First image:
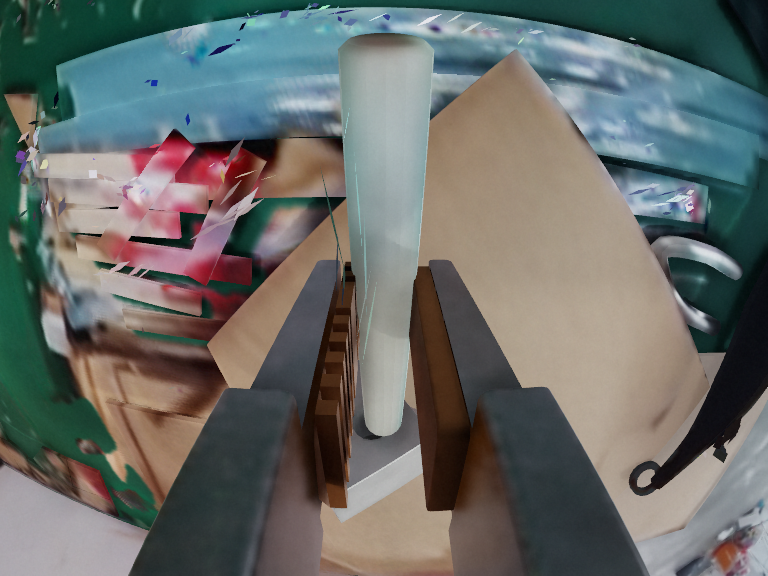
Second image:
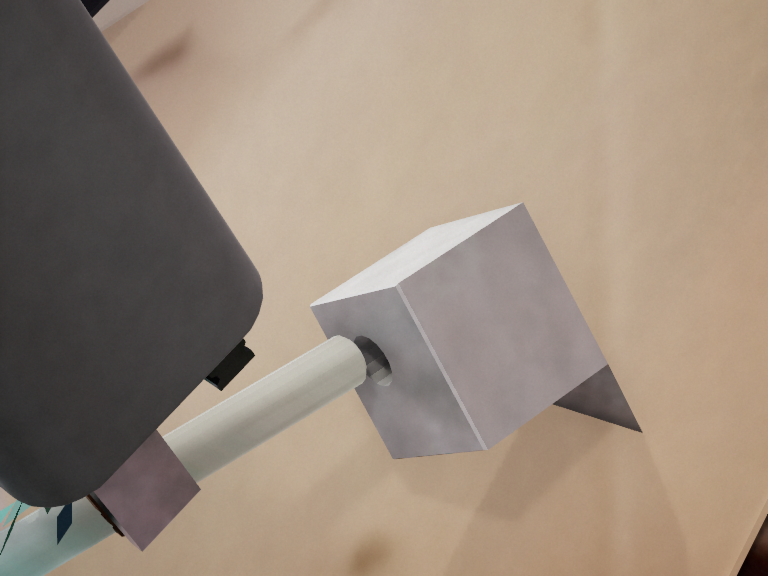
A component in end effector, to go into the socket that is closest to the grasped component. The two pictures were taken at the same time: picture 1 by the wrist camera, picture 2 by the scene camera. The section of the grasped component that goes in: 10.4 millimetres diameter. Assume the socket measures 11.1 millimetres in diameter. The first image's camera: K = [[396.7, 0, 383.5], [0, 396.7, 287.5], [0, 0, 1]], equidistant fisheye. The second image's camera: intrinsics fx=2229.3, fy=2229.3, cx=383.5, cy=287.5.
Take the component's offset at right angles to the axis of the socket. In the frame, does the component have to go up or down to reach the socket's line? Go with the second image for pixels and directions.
It has to go down in the frame.
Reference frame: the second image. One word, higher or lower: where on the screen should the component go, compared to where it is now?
lower
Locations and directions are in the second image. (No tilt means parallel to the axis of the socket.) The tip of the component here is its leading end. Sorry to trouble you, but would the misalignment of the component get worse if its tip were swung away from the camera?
Yes
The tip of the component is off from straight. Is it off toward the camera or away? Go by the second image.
away
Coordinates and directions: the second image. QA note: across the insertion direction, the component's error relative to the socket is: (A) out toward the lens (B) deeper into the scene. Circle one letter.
B
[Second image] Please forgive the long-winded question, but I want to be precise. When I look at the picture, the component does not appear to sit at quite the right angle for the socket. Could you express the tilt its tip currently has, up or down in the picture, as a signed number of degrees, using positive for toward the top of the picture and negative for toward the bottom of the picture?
-2°
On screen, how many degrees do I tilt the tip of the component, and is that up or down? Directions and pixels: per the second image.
2°, up
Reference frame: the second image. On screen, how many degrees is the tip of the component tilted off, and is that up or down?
2°, down
